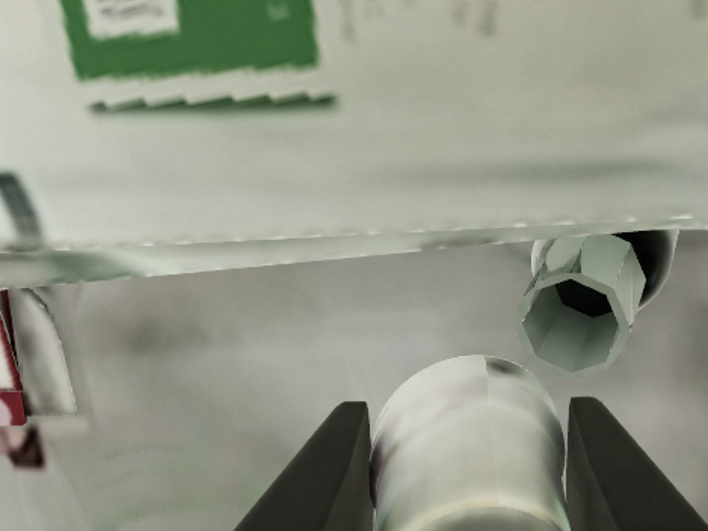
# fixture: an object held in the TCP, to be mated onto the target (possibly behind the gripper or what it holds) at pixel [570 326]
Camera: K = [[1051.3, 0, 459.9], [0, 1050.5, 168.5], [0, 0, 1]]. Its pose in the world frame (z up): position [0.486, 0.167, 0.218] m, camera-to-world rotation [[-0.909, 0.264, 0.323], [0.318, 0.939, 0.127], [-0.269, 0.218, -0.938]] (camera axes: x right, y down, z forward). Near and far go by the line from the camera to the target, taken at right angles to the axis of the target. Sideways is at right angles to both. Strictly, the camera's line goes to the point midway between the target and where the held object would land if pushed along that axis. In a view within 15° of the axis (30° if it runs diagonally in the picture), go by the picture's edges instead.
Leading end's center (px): (464, 437)
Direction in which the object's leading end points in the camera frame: [-0.03, -0.22, 0.97]
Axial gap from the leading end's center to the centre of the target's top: 37.0 mm
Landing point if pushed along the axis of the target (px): (530, 323)

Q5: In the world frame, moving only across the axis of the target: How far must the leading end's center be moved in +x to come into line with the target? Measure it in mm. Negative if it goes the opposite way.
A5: -5.6

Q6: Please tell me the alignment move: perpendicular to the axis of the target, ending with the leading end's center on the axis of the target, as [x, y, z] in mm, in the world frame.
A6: [-5.6, 1.9, 0.0]

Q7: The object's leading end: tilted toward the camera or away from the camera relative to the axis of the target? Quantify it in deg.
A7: Away, 8°

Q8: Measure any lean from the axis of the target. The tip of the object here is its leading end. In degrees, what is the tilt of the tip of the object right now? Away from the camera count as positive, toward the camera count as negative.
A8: +8°

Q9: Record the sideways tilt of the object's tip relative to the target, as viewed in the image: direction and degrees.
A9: Left, 16°

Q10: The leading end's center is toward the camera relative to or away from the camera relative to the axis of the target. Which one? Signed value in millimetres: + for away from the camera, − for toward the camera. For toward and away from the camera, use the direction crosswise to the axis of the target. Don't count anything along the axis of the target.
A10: +2.5

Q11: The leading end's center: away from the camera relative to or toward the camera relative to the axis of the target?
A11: Away

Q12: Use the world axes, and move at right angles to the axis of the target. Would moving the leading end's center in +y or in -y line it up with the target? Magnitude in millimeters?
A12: +y, 1.9 mm

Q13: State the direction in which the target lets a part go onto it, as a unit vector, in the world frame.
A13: [0.00, 0.00, -1.00]

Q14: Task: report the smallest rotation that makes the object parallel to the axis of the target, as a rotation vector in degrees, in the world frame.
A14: [6, 17, 0]
